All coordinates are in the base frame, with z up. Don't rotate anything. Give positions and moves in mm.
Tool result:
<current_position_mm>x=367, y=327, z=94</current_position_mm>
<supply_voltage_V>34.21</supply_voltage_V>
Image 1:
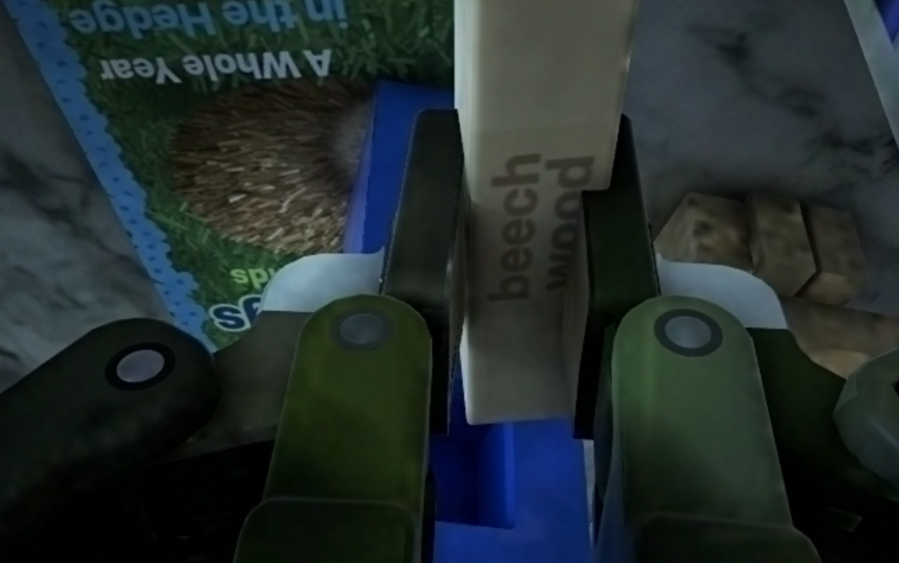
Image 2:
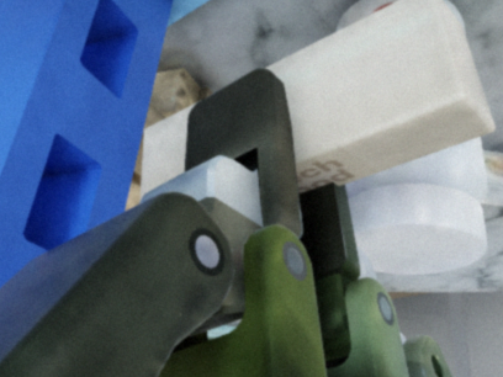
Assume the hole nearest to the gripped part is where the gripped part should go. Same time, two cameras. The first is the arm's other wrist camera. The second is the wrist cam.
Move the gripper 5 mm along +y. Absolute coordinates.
x=367, y=332, z=94
